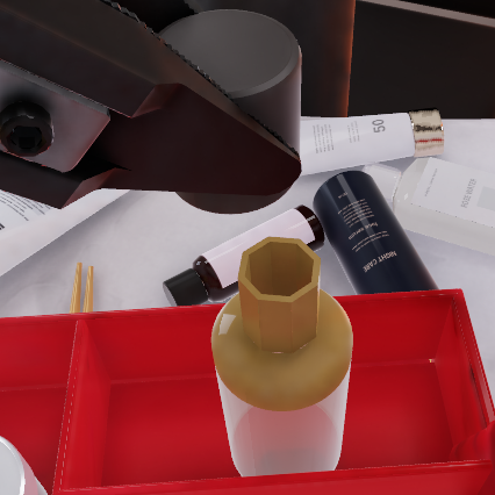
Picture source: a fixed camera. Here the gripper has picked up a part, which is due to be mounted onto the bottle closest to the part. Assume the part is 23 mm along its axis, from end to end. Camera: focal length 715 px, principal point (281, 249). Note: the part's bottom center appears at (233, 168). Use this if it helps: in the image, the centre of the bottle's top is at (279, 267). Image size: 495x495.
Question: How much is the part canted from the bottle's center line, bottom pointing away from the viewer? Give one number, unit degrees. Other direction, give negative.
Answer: -1
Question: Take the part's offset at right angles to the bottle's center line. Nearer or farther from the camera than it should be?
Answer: nearer
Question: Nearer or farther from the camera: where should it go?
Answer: farther
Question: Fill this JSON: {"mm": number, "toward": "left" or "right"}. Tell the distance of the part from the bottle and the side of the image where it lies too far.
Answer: {"mm": 7, "toward": "left"}
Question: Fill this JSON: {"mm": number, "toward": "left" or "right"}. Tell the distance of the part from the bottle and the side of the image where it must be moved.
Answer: {"mm": 7, "toward": "right"}
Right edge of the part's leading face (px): (299, 164)
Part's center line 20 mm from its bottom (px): (224, 67)
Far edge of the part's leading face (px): (231, 124)
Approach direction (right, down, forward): [0.02, 0.62, 0.78]
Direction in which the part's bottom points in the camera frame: [0.01, 0.64, 0.77]
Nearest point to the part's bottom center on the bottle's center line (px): (274, 150)
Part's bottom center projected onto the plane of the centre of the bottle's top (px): (244, 284)
